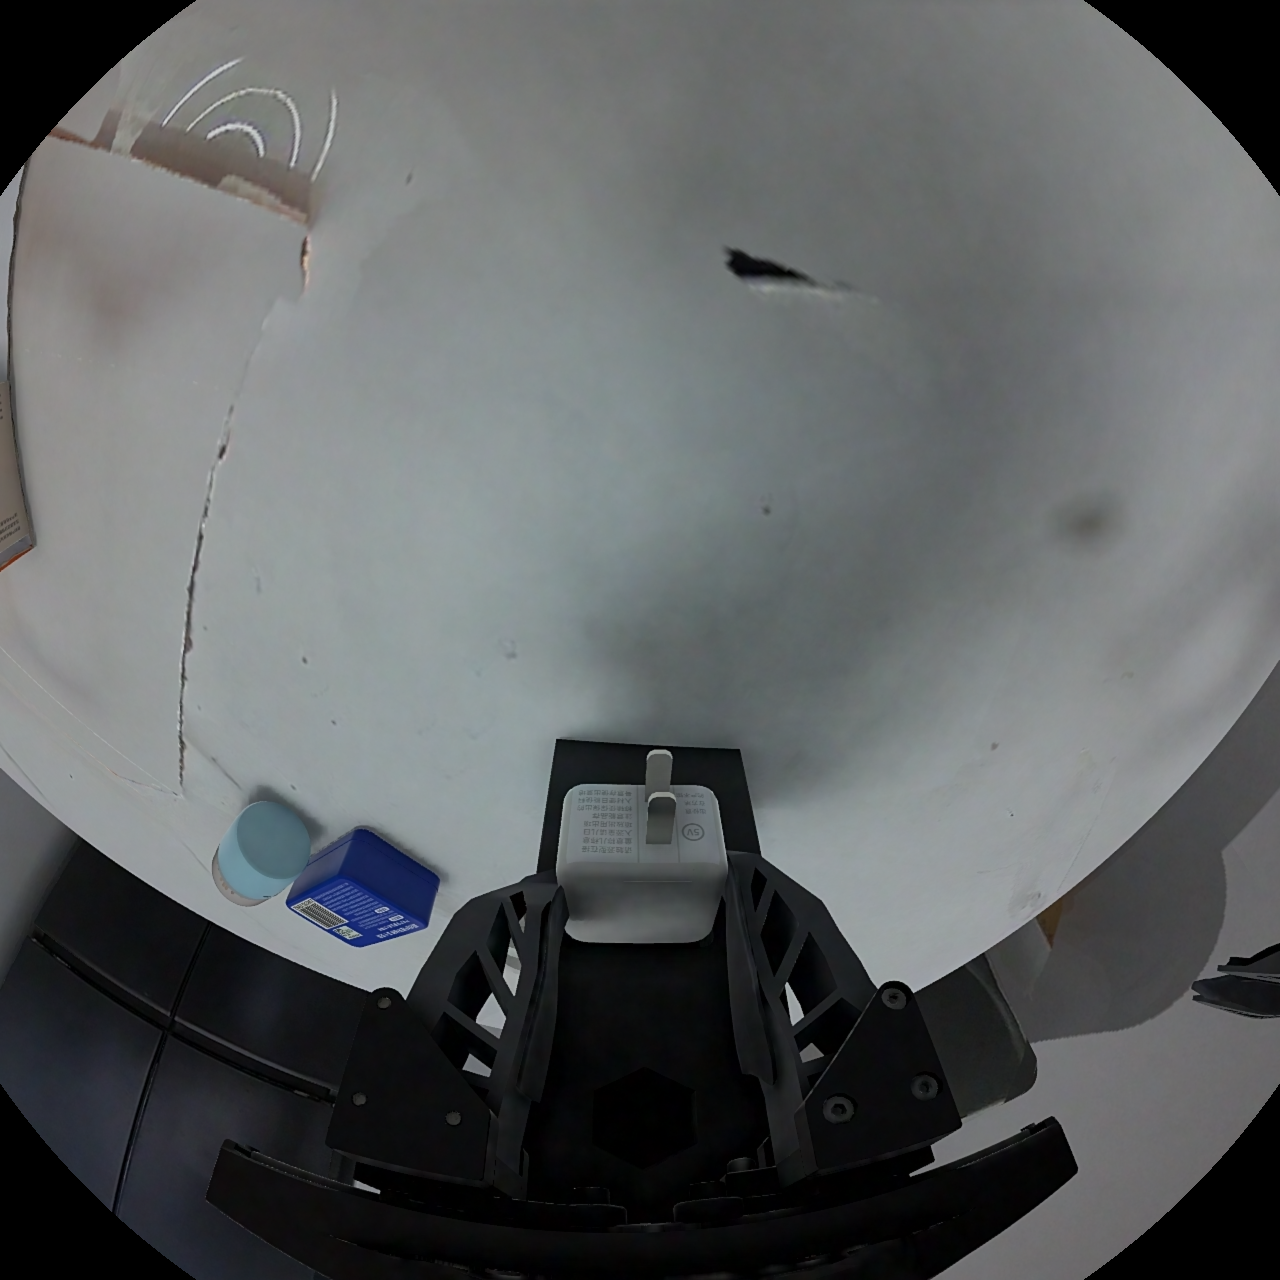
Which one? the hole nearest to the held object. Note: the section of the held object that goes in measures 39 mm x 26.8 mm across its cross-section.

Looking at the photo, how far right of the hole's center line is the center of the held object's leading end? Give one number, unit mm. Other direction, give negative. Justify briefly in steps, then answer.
Leading end at (637, 906), hole at (642, 904)
Gap along the axis ≈ 4.3 mm
Pushed straight in, it lands at (636, 912)
Its miss has a component of 4.7 px left
Scale that way ≈ 3.46 px/mm
Offset = 4.7 / 3.46 = 1.4 mm
Answer: -1.4
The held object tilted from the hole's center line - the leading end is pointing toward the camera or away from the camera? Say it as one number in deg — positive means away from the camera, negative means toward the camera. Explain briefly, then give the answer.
If it were straight, the held object would be seen about 29° from end-on
It's seen about 31° from end-on
Its back end leans 31 - 29 = 2° away from the camera, so its leading end points toward the camera
Answer: -2
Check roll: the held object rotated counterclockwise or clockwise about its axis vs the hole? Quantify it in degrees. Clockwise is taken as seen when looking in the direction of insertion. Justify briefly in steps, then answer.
Across its leading end, its midline runs from (576, 904) to (697, 905)
Matched to the hole, that would run from (576, 904) to (697, 905)
So it's rolled about 0°
Answer: 0 degrees
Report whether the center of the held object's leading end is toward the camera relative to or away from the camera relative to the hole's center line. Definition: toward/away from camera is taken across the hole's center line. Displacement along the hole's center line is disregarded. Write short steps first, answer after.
Leading end at (637, 906), hole at (642, 904)
Gap along the axis ≈ 4.3 mm
Pushed straight in, it lands at (636, 912)
Its miss has a component of 9.6 px toward the camera
Scale that way ≈ 2.91 px/mm
Offset = 9.6 / 2.91 = 3.3 mm
Answer: Toward
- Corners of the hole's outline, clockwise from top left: (576, 861), (706, 866), (714, 946), (569, 942)
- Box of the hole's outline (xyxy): [569, 861, 714, 946]
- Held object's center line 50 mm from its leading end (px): (644, 788)
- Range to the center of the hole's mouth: 16.2 cm
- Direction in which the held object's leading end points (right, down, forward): [-0.04, 0.86, 0.51]
